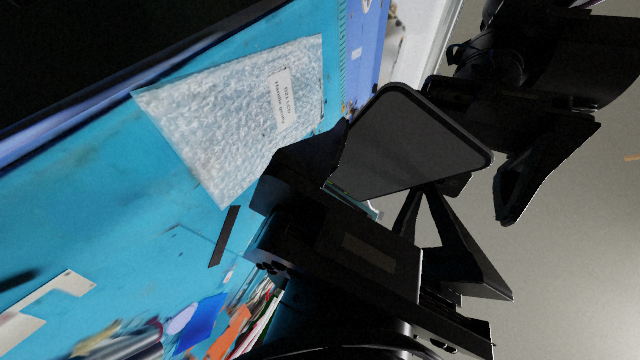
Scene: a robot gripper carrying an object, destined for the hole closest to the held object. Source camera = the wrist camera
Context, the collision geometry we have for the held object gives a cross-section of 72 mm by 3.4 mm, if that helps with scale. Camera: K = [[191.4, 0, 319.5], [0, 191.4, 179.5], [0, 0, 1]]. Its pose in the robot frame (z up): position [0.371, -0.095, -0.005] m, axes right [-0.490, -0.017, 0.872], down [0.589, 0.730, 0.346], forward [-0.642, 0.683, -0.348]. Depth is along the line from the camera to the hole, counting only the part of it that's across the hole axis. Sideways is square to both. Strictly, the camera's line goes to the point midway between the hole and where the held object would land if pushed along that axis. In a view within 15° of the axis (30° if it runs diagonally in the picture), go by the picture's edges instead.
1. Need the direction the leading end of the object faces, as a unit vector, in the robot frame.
[-0.30, 0.81, -0.51]

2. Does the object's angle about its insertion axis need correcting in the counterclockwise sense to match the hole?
No.

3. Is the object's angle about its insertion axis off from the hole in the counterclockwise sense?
Yes.

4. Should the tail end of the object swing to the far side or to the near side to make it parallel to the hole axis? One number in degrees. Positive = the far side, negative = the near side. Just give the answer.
-1

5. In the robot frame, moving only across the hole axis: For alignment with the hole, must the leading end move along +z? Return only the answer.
Yes

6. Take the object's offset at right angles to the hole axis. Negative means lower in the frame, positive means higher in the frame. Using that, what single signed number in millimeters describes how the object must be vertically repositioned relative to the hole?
-17 mm

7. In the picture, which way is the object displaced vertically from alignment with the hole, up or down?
Up

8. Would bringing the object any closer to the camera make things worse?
Yes

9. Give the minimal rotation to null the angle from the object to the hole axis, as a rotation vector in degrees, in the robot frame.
[1, 1, 0]

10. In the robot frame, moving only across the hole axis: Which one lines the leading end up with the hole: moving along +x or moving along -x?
+x
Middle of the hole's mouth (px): [342, 198]
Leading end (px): [334, 186]
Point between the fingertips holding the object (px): [384, 153]
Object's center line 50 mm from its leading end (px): [355, 174]
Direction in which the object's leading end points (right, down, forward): [-0.31, 0.24, 0.92]
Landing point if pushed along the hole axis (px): [334, 186]
